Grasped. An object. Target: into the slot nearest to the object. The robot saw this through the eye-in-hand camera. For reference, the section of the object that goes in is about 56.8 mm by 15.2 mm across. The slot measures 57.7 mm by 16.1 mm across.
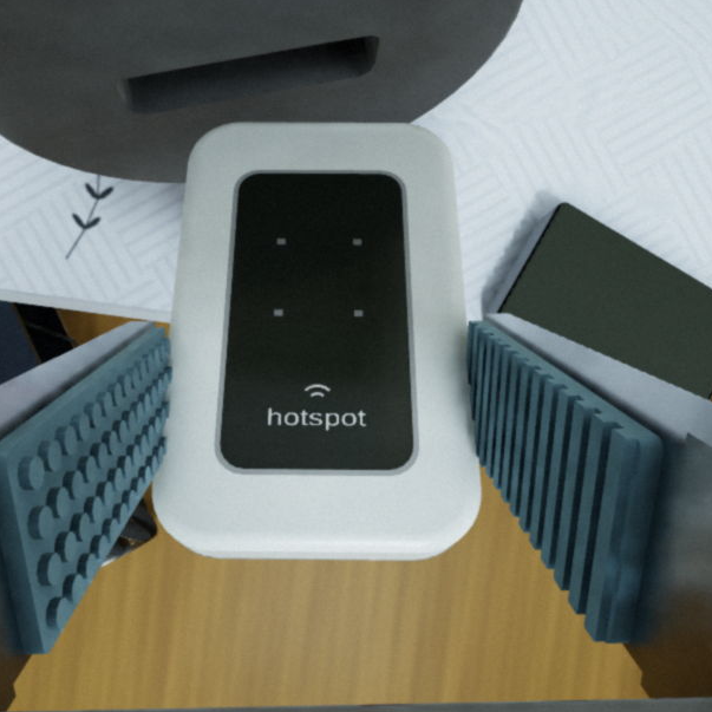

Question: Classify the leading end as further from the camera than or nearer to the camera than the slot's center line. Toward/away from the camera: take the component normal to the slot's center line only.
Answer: further

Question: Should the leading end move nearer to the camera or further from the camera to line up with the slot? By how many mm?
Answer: 2.4 mm nearer

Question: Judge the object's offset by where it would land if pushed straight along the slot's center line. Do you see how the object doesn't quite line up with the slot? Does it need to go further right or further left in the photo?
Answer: It needs to go further left.

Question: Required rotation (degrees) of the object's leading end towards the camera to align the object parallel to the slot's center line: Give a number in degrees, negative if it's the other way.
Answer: 23

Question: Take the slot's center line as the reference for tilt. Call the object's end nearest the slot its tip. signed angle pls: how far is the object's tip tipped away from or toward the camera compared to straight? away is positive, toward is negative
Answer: +23°
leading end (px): (321, 142)
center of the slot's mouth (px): (250, 77)
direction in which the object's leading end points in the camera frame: [0.01, -0.93, 0.36]
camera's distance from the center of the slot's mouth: 15.5 cm
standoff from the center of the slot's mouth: 16.3 mm
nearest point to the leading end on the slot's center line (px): (264, 149)
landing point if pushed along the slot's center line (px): (307, 70)
